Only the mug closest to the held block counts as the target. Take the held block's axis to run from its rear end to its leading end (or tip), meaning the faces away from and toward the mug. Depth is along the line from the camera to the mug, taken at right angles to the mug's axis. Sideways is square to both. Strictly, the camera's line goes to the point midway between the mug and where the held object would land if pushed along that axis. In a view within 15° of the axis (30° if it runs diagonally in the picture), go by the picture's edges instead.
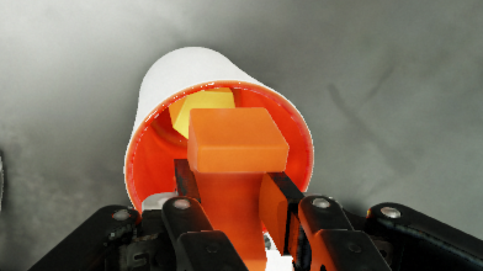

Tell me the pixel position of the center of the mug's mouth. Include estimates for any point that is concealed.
(219, 172)
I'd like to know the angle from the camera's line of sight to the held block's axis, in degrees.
35.9
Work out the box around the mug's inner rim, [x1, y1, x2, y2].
[132, 87, 307, 243]
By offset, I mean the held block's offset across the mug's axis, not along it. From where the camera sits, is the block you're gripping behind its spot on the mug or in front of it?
In front
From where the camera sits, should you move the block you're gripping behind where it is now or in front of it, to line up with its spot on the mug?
Behind
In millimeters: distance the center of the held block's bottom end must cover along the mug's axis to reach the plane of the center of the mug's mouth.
20.1 mm
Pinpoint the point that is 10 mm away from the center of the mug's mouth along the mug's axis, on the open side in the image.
(224, 183)
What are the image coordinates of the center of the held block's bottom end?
(221, 172)
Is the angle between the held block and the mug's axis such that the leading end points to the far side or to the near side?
Near side
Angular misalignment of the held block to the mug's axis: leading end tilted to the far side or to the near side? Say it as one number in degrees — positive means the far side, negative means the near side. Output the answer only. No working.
-5.0
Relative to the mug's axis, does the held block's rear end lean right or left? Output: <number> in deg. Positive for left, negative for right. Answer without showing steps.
+2.7
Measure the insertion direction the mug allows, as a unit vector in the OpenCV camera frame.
[-0.04, -0.40, 0.92]
